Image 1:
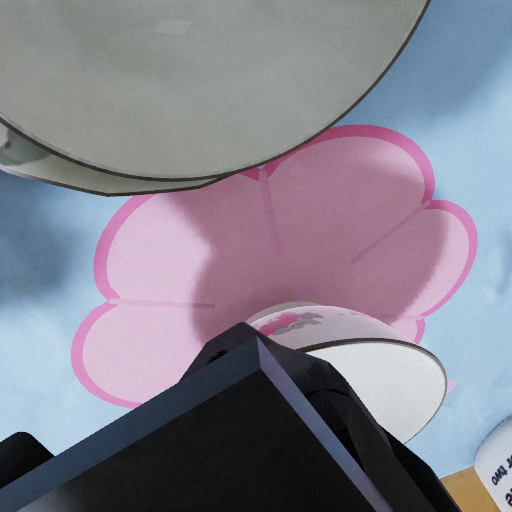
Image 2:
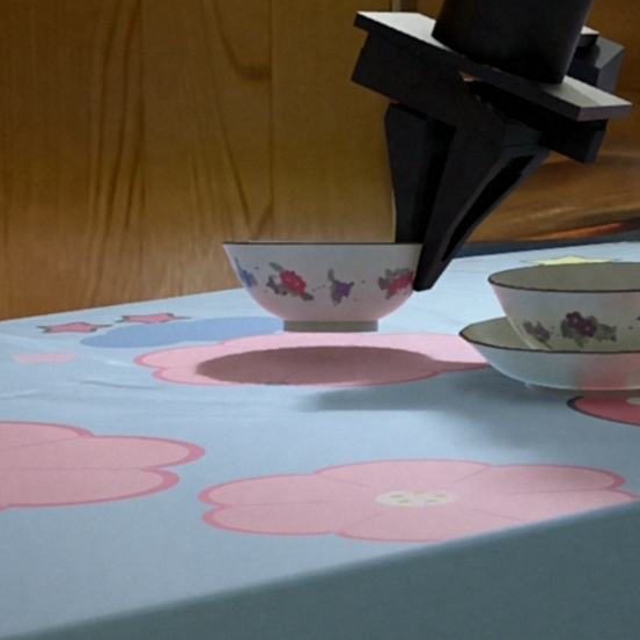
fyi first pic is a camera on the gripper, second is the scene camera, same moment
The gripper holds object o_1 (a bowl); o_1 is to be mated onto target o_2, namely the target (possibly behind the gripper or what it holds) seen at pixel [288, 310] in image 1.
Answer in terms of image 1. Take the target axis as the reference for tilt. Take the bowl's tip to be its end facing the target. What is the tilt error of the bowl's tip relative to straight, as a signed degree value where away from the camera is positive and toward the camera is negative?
-2°
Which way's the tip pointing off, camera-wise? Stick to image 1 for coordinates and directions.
Toward the camera.
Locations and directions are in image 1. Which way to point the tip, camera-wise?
Away from the camera.
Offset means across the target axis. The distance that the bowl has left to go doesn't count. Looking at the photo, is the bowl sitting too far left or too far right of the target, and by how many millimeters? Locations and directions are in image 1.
Too far left, 6.1 mm
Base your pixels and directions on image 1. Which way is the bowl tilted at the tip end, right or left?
Right
